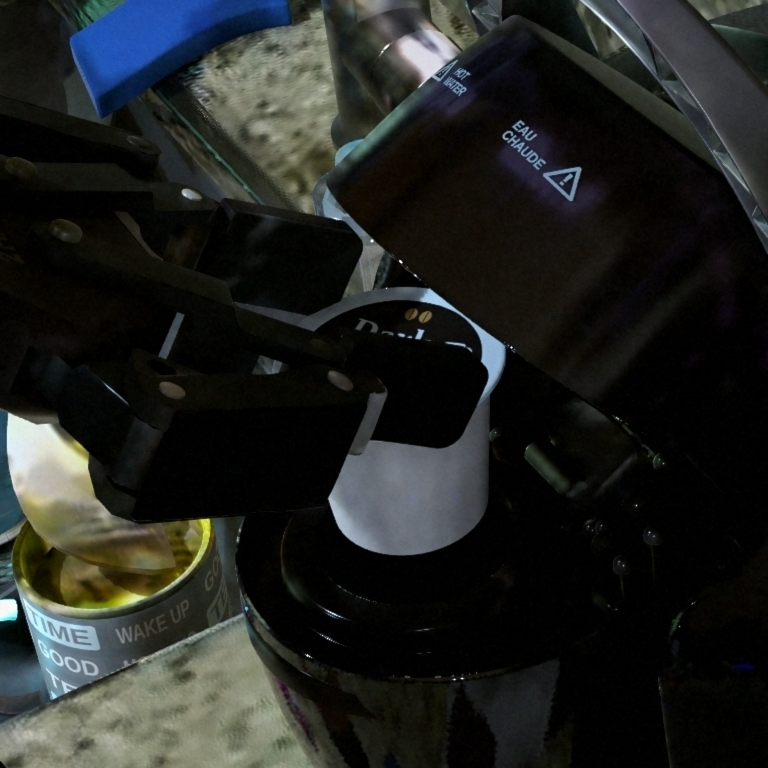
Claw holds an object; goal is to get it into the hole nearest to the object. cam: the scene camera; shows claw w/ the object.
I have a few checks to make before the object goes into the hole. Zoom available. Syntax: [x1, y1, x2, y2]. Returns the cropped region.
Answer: [210, 320, 630, 740]
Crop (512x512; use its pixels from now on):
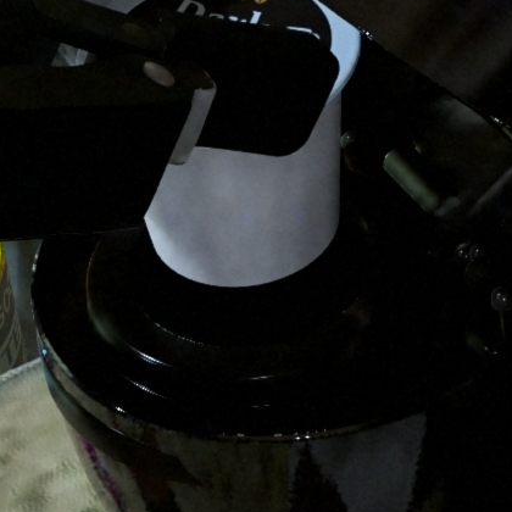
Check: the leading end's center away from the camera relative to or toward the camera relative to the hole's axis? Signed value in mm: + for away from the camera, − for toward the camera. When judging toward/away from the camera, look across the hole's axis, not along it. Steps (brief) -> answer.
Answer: Leading end at [245, 221], hole at [251, 260]
Gap along the axis ≈ 6.5 mm
Pushed straight in, it lands at [248, 246]
Its miss has a component of 13.9 px away from the camera
Scale that way ≈ 3.53 px/mm
Offset = 13.9 / 3.53 = 3.9 mm
So: 3.9
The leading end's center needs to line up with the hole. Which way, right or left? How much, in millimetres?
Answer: Right, 0.1 mm
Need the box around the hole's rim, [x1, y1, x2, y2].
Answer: [130, 178, 373, 346]
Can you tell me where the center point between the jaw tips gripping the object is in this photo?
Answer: [250, 18]
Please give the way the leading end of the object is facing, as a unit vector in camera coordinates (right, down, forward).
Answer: [0.12, 0.76, 0.64]
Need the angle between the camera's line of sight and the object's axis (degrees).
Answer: 48 degrees
